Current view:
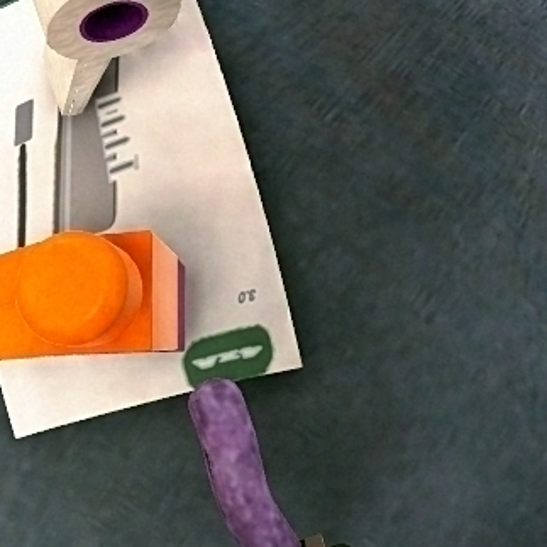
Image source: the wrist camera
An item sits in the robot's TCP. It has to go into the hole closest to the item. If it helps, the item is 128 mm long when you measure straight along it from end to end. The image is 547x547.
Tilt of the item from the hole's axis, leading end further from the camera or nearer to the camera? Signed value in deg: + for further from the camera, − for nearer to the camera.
-1
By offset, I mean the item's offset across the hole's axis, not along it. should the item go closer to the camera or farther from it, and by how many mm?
closer to the camera, 4.5 mm
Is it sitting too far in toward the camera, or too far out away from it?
Too far out away from it
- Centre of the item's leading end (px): [209, 379]
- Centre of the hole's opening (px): [113, 22]
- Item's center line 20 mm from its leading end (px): [231, 449]
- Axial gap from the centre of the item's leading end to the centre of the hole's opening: 114.9 mm
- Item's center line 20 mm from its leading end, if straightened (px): [231, 449]
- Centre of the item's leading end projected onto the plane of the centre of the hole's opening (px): [91, 38]
